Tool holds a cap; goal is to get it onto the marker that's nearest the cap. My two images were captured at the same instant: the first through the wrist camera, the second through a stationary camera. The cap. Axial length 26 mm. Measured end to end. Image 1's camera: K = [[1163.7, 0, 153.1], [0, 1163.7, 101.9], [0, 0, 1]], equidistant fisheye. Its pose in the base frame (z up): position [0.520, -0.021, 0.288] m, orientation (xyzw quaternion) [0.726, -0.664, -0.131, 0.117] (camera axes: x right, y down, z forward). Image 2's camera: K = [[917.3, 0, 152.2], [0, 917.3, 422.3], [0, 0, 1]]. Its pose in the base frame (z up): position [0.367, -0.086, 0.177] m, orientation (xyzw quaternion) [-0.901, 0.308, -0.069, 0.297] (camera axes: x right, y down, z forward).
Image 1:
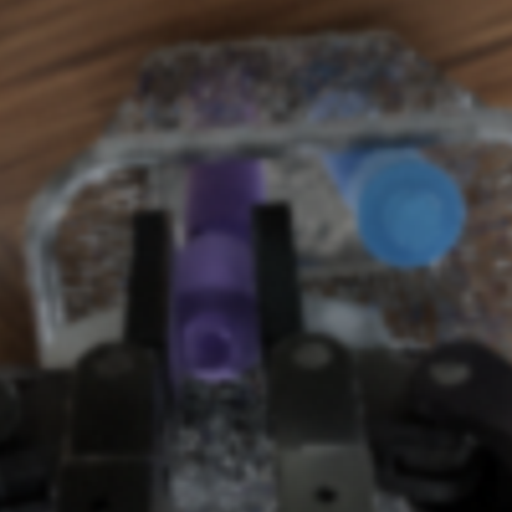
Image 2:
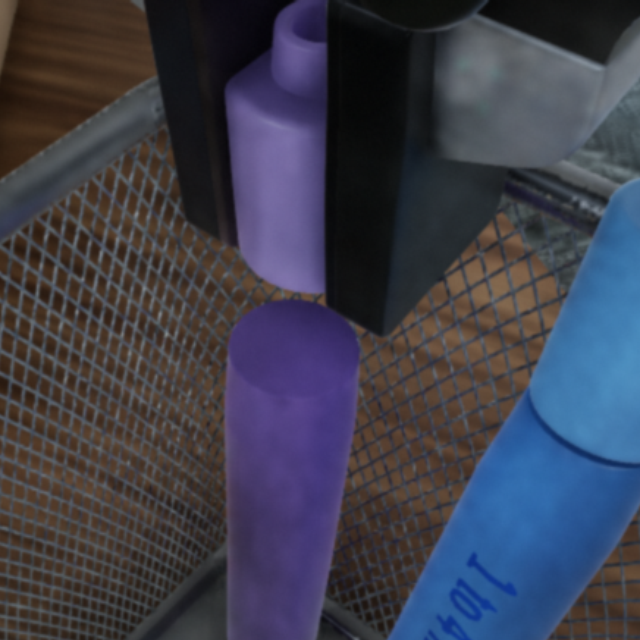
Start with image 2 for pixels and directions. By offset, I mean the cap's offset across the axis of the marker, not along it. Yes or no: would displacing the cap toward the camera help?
Yes

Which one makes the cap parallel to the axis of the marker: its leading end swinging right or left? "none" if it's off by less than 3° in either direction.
none
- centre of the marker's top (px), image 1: [224, 255]
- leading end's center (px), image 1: [215, 270]
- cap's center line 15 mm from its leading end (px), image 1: [214, 314]
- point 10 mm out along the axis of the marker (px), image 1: [225, 281]
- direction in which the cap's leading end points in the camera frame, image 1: [0.06, -0.36, 0.93]
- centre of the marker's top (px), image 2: [293, 346]
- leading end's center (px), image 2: [310, 243]
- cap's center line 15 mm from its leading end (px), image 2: [319, 128]
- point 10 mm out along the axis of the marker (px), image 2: [300, 287]
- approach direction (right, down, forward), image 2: [0.06, 0.58, 0.81]
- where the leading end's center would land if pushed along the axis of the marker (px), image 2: [302, 321]
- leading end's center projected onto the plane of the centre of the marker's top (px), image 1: [214, 238]

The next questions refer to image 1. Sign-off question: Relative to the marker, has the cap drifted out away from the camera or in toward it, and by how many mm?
In toward the camera, 3.7 mm

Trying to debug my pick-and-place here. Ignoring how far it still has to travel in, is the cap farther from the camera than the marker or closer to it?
Closer
